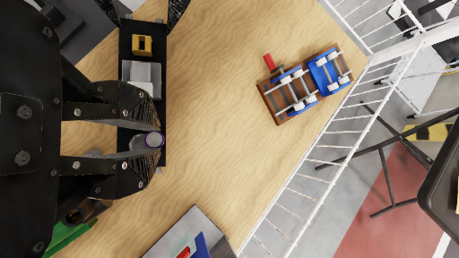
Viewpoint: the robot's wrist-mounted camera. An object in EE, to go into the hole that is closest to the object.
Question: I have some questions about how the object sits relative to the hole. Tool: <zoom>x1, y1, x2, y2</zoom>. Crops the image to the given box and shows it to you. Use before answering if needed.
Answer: <zoom>100, 100, 200, 200</zoom>
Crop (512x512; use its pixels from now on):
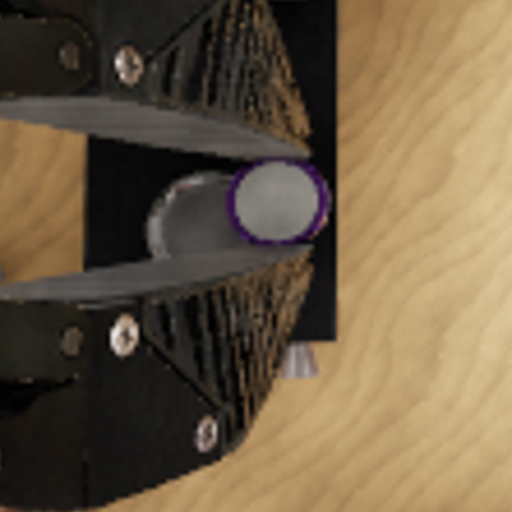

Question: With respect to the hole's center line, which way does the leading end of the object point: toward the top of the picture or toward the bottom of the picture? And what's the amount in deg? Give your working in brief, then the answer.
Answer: Leading end at [281, 202]
10 mm back along its center line: [277, 201]
If it were straight, that would be at [276, 202]
The difference has a component of 1.0 px toward the top of the picture
At about 5.36 px/mm, that's 1.0 / 5.36 = 0.2 mm
Its back end leans asin(0.2 / 10) = 1° that way, so its leading end points toward the bottom of the picture
=> 1° down

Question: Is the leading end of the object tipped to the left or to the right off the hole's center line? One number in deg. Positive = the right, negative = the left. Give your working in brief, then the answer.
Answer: Leading end at [281, 202]
10 mm back along its center line: [277, 201]
If it were straight, that would be at [276, 202]
The difference has a component of 0.5 px to the right
At about 5.67 px/mm, that's 0.5 / 5.67 = 0.1 mm
Its back end leans asin(0.1 / 10) = 1° that way, so its leading end points to the left
=> -1

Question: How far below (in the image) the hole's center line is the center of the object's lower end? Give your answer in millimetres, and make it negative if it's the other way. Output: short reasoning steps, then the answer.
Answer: Leading end at [281, 202], hole at [209, 230]
Gap along the axis ≈ 6.8 mm
Pushed straight in, it lands at [284, 201]
Its miss has a component of 27.9 px toward the top of the picture
Scale that way ≈ 5.0 px/mm
Offset = 27.9 / 5.0 = 5.6 mm
=> -5.6
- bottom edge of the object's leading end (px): [280, 248]
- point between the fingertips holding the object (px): [285, 201]
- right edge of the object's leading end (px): [329, 201]
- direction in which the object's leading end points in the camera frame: [-0.27, 0.06, 0.96]
